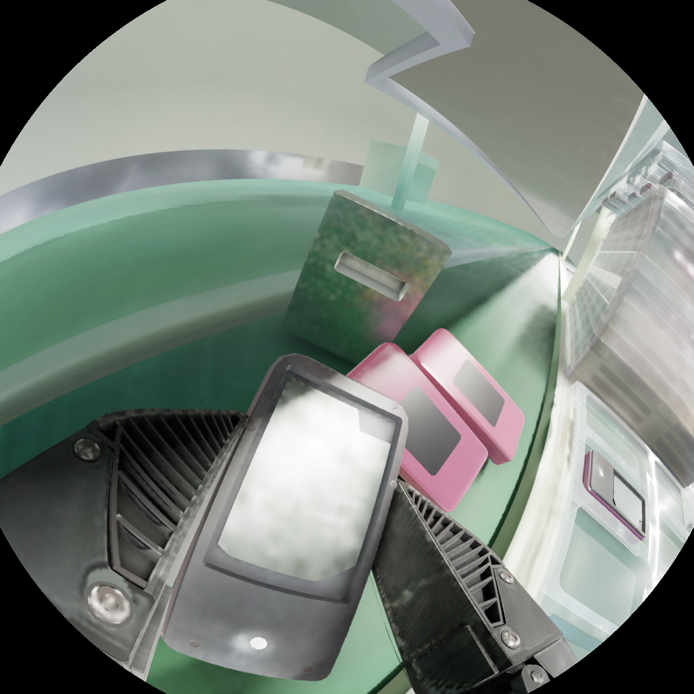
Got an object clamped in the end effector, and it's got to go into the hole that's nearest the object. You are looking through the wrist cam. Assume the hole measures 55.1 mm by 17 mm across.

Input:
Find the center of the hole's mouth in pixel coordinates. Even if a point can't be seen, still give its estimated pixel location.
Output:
[371, 276]
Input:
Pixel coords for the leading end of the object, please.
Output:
[345, 383]
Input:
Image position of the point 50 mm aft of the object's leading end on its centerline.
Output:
[298, 516]
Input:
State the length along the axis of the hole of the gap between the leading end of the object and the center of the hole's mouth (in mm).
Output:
112 mm
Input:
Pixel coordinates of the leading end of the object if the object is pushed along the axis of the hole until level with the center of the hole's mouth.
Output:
[376, 274]
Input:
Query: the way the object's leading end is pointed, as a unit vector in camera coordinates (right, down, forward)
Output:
[0.29, -0.77, 0.57]
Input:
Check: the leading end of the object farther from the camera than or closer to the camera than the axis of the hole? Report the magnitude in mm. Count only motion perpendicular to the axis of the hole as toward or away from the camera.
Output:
closer, 3 mm
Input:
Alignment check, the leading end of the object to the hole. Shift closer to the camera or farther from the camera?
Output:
farther
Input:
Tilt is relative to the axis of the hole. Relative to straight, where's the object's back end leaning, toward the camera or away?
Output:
It's leaning away from the camera.
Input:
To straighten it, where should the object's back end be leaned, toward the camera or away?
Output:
It should be leaned toward the camera.
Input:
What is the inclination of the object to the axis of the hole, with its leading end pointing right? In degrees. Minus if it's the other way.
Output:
+3
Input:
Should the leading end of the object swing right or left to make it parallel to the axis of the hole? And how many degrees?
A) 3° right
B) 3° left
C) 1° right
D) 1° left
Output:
B
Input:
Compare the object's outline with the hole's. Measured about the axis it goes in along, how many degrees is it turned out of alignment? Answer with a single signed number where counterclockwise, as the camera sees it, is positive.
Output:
-5 degrees
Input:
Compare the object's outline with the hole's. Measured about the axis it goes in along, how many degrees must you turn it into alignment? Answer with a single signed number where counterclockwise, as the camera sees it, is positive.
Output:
+5 degrees
